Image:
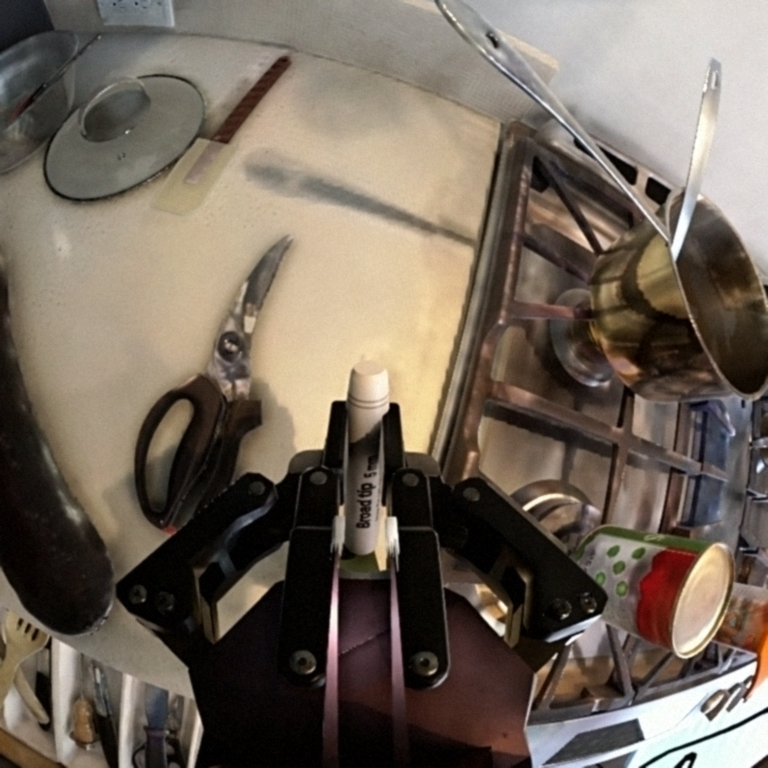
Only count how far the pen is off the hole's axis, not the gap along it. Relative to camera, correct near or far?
Near
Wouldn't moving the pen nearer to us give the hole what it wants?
Yes
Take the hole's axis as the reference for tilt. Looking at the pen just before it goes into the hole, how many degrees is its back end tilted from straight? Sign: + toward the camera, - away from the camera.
+24°
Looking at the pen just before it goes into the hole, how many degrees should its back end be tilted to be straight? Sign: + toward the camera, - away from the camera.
-24°
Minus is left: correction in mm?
-9.3 mm
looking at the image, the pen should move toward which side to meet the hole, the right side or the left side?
the left side
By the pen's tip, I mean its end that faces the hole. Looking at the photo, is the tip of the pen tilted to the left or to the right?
To the right.
